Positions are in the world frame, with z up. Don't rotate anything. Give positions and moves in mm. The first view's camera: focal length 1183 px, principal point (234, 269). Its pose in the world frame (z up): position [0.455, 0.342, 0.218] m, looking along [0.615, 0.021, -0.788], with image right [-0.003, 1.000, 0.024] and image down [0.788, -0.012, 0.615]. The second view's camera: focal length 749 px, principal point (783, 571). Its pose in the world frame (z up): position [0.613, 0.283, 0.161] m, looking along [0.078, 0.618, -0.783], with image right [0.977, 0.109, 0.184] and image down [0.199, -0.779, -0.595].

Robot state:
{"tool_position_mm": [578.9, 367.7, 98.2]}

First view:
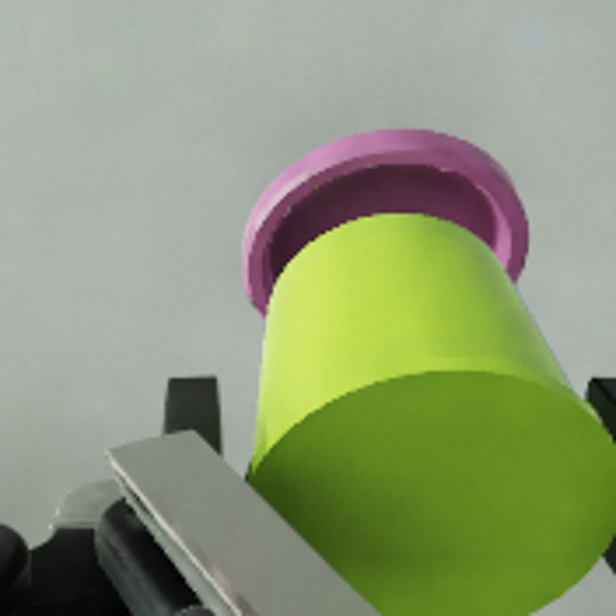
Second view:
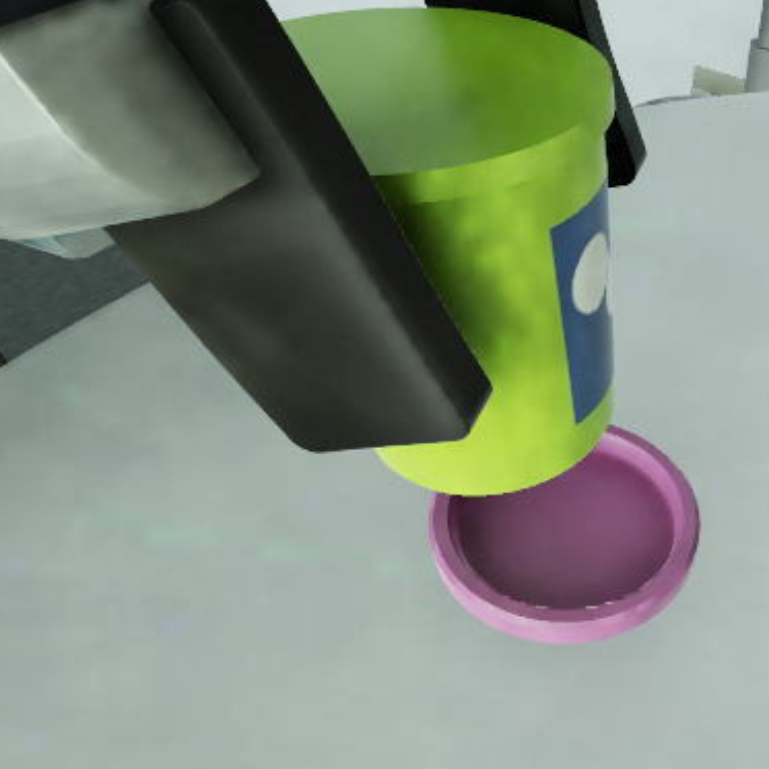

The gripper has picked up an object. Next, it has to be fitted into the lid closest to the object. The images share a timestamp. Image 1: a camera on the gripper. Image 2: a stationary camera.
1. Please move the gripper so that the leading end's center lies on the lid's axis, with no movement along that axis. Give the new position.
[587.7, 370.9, 98.2]
